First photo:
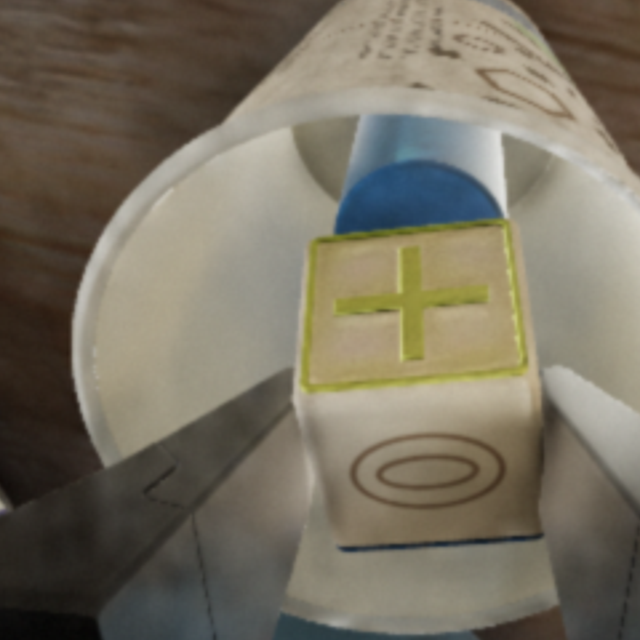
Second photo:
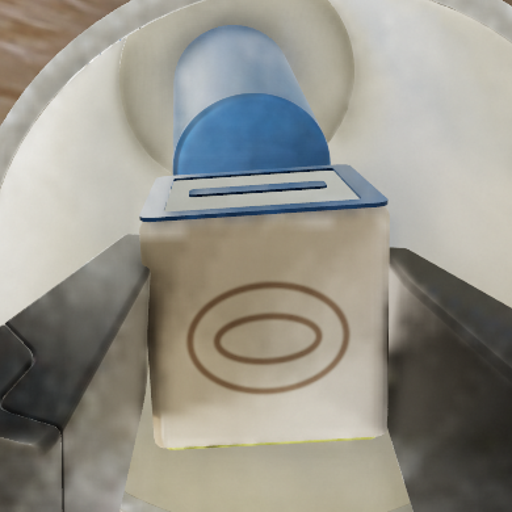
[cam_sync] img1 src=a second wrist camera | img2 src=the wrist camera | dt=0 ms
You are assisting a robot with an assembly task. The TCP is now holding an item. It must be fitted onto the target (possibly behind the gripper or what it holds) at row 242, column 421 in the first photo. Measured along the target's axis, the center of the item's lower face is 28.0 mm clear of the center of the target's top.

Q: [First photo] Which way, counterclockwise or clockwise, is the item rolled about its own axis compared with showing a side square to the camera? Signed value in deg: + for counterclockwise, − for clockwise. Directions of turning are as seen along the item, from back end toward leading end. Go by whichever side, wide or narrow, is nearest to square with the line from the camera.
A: 8

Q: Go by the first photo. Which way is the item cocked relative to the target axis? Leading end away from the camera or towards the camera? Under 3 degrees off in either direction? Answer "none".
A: towards

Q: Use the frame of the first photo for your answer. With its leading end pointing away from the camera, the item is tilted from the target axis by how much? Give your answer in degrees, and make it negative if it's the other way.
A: -10

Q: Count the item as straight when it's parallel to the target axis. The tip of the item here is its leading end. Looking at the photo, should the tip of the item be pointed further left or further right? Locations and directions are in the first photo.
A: It should be pointed further right.

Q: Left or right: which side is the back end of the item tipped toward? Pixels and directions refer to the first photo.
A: Right

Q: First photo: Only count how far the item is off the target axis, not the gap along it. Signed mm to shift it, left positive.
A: 1 mm

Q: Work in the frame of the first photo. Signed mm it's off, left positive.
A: -1 mm

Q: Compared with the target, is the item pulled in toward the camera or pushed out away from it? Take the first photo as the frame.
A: Pulled in

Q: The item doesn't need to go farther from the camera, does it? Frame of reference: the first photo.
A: Yes, it does.

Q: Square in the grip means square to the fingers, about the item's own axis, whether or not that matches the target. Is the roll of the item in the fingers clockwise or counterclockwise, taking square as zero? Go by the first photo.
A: counterclockwise
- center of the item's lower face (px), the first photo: (423, 307)
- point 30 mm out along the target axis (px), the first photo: (412, 341)
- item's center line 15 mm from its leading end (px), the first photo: (421, 381)
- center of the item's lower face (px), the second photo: (255, 265)
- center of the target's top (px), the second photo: (251, 172)
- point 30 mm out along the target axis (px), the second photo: (268, 246)
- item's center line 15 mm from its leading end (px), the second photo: (264, 301)
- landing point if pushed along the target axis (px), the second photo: (241, 193)
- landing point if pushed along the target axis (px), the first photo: (429, 218)
